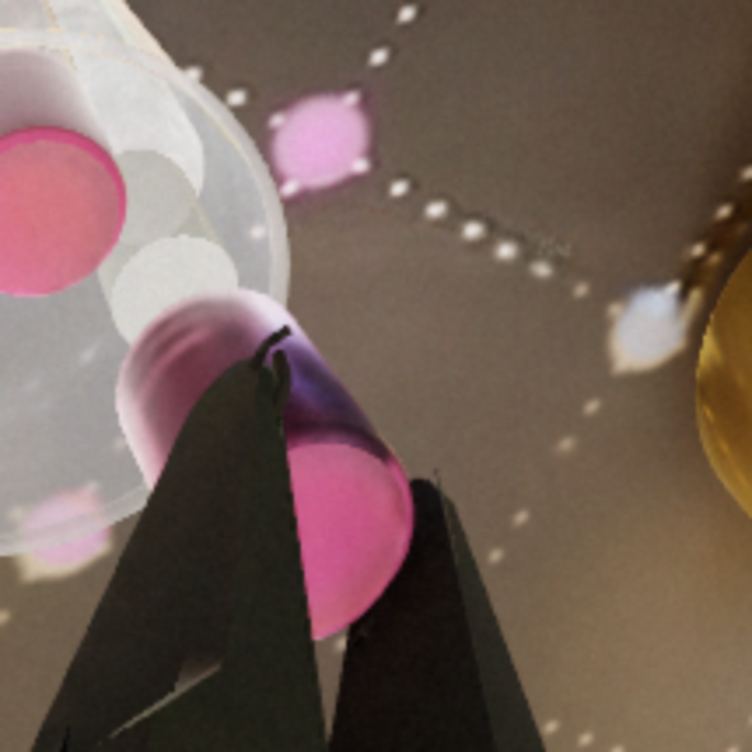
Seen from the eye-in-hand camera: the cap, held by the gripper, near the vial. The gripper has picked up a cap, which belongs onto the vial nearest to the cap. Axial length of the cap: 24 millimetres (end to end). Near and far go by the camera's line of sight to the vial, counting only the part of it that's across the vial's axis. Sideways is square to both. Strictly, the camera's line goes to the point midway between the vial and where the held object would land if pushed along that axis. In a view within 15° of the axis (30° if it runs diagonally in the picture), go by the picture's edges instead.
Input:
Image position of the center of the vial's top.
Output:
[175, 296]

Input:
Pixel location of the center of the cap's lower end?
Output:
[214, 382]

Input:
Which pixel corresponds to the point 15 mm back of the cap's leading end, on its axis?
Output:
[270, 476]

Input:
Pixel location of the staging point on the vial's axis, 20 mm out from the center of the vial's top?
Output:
[225, 410]

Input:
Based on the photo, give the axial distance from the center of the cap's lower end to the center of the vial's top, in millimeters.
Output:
18.8

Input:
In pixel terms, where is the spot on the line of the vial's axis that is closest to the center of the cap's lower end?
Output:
[222, 402]

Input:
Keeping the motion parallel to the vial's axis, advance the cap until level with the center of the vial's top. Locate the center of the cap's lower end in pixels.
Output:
[168, 277]

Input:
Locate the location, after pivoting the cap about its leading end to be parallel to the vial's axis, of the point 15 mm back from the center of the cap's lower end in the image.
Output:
[260, 487]

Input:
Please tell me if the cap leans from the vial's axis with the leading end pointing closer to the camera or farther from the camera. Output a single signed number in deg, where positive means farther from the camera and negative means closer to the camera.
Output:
+1.7

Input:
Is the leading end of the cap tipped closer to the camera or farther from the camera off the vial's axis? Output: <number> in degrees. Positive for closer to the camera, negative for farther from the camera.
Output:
-1.7

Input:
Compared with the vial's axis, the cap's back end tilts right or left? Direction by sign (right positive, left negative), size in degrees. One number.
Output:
+3.8

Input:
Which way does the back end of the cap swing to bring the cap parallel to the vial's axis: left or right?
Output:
Left

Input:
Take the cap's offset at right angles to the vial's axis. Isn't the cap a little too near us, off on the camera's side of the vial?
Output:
Yes

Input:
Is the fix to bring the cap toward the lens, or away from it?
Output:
Away from the lens, 2.1 mm.
